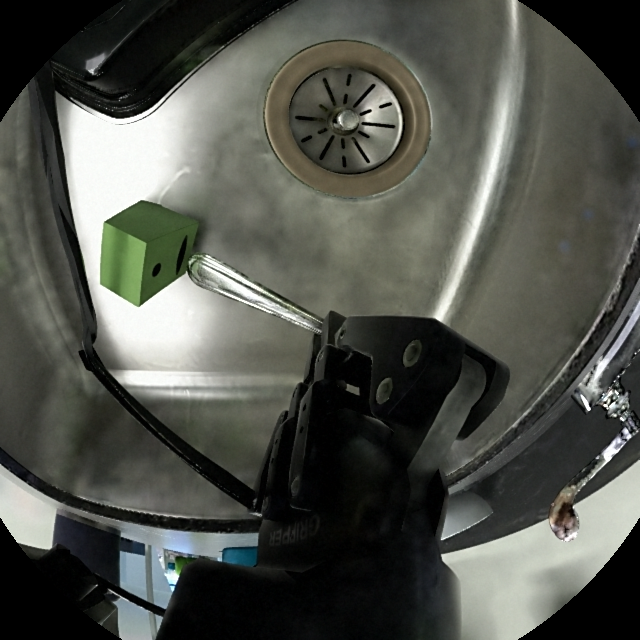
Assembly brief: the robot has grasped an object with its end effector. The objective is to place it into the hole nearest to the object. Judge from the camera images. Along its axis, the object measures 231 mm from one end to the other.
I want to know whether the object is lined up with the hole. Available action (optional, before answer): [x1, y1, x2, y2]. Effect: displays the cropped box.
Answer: [160, 190, 310, 340]
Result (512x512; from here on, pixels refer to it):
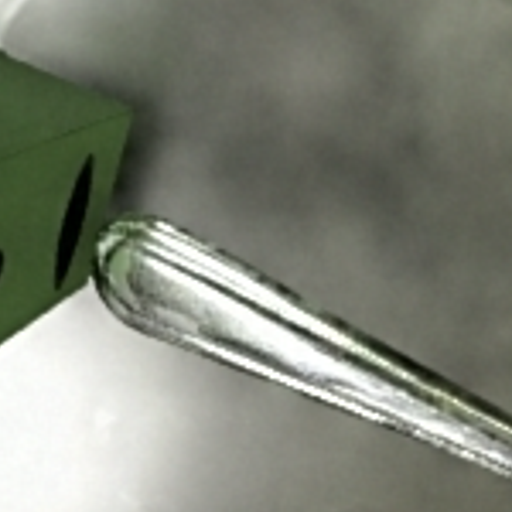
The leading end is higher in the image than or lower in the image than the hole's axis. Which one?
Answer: lower
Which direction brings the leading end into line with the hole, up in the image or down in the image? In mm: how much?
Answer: 2.0 mm up
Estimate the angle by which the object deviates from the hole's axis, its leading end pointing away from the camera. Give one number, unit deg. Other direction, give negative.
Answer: -0.1
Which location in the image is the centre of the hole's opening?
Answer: (72, 224)
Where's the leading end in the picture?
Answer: (94, 247)
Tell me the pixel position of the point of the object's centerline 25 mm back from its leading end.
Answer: (212, 305)
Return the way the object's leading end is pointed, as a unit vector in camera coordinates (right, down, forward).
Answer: [-0.89, -0.43, -0.15]
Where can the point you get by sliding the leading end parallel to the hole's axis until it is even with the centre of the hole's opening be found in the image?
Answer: (67, 234)
